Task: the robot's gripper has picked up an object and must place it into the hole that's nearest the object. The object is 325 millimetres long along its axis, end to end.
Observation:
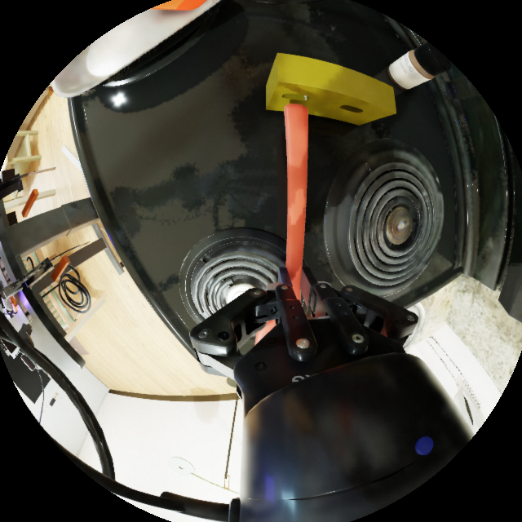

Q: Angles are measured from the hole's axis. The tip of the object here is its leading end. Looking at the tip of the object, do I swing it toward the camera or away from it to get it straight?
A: Toward
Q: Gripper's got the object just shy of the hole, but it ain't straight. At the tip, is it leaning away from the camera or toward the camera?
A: Away
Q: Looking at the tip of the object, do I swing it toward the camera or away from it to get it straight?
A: Toward
